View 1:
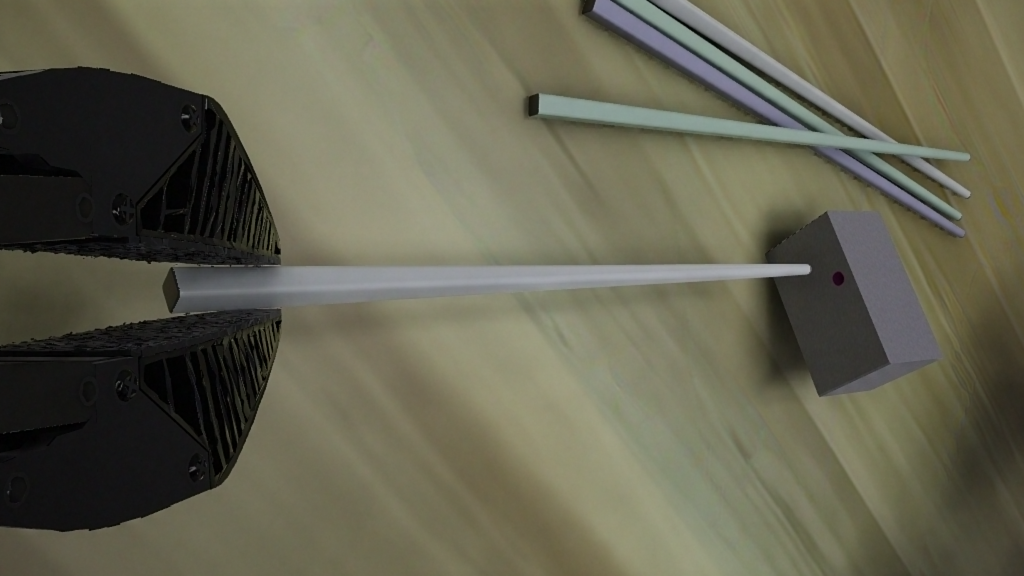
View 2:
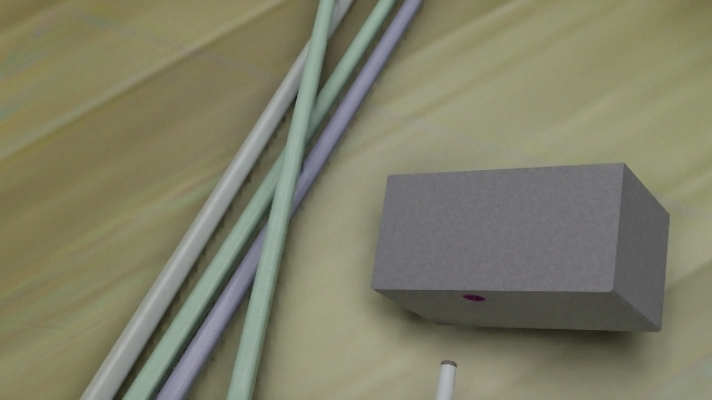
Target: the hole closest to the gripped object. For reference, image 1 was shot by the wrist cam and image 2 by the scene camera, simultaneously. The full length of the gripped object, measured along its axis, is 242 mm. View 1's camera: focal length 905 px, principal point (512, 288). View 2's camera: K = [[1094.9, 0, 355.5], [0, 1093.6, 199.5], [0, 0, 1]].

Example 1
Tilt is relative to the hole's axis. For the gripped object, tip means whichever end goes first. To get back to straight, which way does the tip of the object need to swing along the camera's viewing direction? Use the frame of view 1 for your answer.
Toward the camera
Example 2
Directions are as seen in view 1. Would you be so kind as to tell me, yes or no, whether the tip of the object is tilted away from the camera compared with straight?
Yes
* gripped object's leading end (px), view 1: (807, 269)
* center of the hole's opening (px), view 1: (838, 278)
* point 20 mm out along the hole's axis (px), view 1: (802, 280)
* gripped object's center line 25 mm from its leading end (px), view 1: (769, 270)
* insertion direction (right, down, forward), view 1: [0.86, -0.03, 0.50]
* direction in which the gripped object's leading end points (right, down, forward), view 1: [0.76, -0.03, 0.65]
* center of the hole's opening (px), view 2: (474, 297)
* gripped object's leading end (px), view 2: (449, 362)
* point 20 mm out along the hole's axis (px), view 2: (463, 376)
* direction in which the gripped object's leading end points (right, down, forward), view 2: [0.17, -0.86, 0.47]
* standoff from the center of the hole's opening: 1.7 cm
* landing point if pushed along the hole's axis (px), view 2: (458, 295)
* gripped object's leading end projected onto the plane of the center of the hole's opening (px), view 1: (837, 268)
